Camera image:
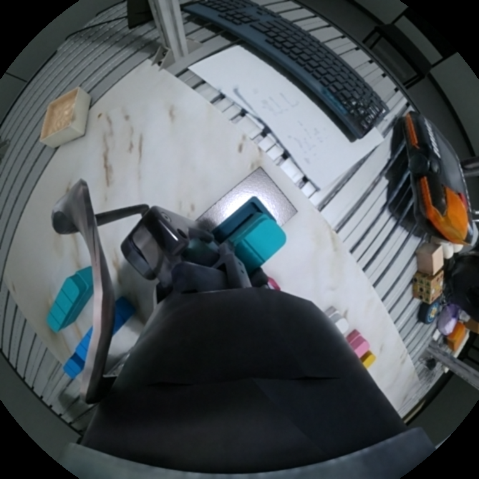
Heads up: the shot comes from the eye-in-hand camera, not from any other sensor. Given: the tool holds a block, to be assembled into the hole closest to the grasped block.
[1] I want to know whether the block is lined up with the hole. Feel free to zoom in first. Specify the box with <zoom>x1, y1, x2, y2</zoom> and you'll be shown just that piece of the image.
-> <zoom>190, 170, 340, 320</zoom>
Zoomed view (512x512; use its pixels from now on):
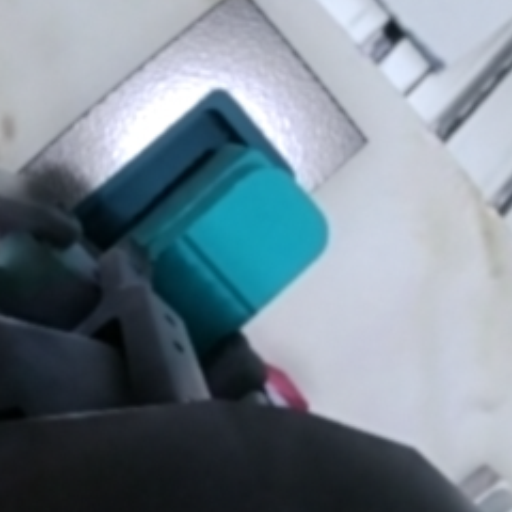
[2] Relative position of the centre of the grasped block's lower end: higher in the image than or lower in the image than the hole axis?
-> Lower
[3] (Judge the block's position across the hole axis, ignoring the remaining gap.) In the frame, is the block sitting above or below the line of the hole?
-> Below
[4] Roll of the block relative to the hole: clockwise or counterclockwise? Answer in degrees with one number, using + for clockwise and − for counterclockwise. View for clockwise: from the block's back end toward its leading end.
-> -2
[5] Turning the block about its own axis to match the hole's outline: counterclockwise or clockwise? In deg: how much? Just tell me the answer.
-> 2° clockwise
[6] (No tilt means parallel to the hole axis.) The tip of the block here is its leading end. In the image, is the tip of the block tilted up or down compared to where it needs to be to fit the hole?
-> up
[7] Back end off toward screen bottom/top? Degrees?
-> Toward screen bottom, 4°
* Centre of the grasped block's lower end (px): (191, 239)
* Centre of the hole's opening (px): (171, 208)
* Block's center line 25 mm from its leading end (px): (202, 253)
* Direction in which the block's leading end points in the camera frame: [-0.10, -0.16, 0.98]
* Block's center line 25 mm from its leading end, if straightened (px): (200, 247)
